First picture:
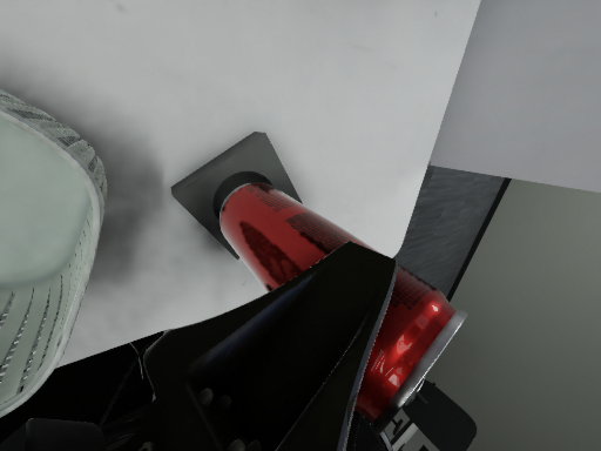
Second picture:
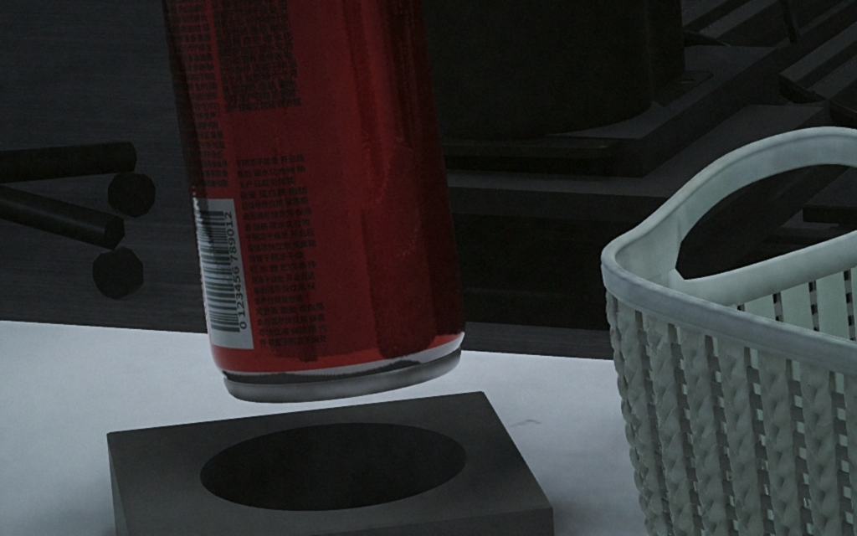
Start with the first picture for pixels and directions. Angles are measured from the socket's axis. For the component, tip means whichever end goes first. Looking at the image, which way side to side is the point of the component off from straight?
Left
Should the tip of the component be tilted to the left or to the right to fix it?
The tip should be tilted to the right.
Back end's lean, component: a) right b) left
a
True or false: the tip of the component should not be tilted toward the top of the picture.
True
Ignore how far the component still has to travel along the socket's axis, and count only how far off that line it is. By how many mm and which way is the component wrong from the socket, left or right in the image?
4 mm left
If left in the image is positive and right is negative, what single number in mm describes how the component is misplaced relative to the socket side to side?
+4 mm
